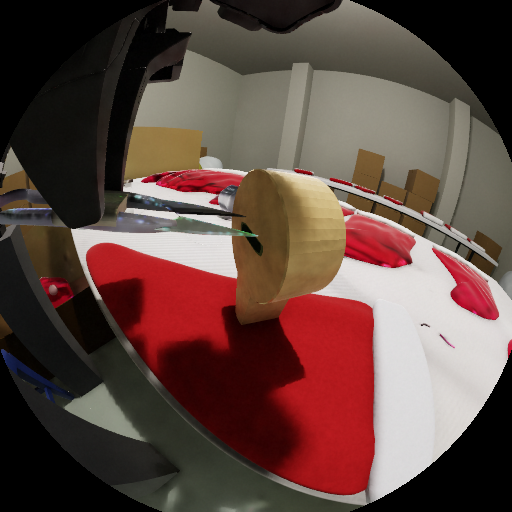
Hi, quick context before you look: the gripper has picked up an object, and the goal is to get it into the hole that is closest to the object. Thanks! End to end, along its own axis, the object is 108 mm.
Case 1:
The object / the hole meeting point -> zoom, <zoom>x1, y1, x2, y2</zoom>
<zoom>60, 90, 320, 350</zoom>
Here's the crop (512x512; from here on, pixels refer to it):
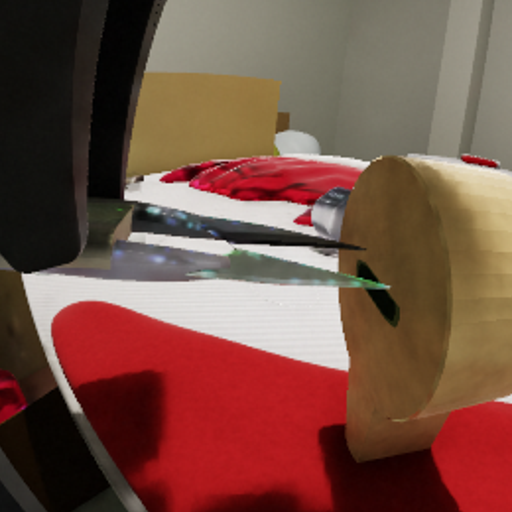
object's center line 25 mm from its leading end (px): [256, 249]
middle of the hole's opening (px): [374, 289]
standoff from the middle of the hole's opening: 1 mm

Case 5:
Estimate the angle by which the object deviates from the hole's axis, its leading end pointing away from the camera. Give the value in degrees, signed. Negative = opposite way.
8
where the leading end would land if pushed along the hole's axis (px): [386, 268]

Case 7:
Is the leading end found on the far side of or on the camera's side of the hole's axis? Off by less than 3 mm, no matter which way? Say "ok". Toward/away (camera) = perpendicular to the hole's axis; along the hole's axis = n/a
camera's side
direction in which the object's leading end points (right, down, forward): [0.84, 0.06, 0.53]
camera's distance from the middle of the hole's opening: 7.9 cm

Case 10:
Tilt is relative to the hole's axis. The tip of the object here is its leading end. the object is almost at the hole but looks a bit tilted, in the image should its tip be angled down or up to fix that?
its tip should be angled up.

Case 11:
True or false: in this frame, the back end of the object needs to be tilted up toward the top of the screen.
False

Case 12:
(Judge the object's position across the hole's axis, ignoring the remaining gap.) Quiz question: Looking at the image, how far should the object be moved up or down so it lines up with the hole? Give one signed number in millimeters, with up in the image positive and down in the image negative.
-4 mm

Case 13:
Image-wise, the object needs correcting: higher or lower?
Lower
